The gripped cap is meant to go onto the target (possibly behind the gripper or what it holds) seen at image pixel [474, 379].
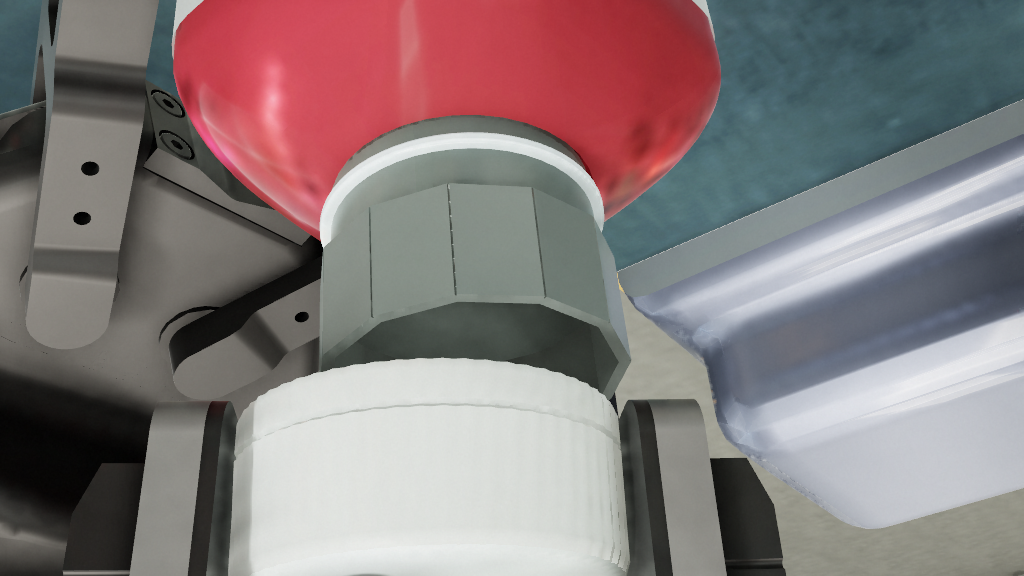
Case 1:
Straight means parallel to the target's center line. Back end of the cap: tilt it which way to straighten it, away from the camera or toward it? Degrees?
Toward the camera, 7°

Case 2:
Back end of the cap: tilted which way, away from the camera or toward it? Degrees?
Away from the camera, 7°

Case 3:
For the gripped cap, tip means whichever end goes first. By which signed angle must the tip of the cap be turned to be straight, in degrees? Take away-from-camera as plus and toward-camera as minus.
+7°

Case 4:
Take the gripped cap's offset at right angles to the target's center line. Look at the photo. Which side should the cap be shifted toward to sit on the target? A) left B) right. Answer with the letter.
B
